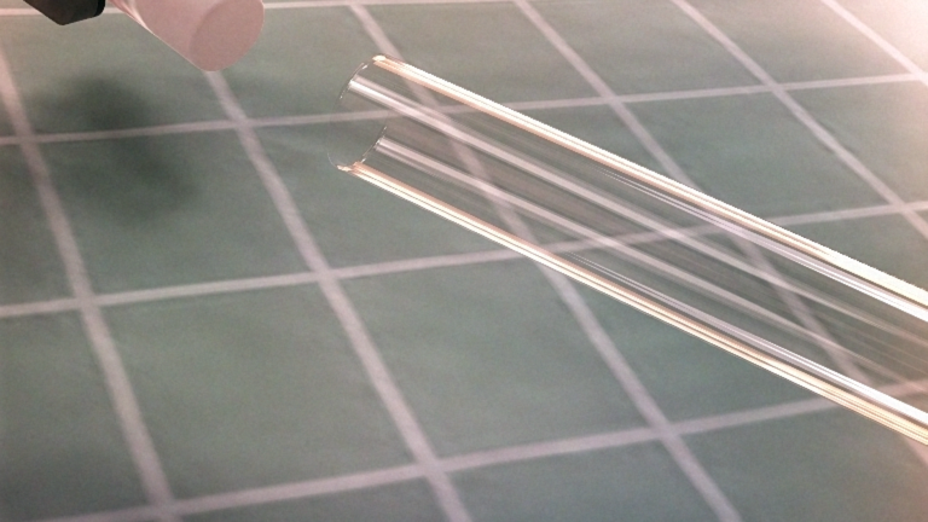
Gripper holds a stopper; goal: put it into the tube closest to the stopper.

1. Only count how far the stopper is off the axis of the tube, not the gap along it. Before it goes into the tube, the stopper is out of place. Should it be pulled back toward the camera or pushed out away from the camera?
Pulled back

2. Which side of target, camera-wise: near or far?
Far.

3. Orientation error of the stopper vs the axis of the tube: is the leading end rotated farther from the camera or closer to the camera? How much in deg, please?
Closer, 6°

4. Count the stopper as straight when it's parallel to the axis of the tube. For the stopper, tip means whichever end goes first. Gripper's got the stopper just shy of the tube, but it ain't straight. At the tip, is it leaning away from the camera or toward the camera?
Toward

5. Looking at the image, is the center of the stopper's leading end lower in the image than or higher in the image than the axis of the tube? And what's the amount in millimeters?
Higher, 2.7 mm

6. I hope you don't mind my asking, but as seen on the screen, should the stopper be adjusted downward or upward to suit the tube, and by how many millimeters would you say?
Downward, 2.7 mm

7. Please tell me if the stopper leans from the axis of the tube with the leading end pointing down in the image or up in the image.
Down

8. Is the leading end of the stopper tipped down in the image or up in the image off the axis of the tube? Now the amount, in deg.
Down, 14°

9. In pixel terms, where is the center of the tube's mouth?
(362, 111)

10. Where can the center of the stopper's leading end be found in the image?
(229, 33)

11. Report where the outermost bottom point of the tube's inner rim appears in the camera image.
(338, 163)

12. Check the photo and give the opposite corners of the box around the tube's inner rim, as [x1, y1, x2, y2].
[328, 58, 394, 163]

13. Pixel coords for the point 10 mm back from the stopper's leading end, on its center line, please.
(193, 2)

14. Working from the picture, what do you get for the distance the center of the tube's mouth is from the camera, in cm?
27.0 cm

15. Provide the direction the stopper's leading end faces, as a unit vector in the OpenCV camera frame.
[0.68, 0.59, -0.43]

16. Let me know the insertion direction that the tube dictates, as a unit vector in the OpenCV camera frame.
[0.84, 0.40, -0.36]

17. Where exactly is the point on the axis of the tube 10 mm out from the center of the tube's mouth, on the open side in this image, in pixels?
(311, 88)

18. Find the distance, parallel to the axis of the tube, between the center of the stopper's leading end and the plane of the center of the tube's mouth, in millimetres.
30.6 mm

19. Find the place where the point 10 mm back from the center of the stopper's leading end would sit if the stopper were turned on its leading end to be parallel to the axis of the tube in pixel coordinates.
(183, 12)

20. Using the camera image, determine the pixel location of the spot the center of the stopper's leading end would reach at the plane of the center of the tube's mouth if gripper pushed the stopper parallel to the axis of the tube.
(379, 100)

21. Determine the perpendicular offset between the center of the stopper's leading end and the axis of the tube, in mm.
5.0 mm
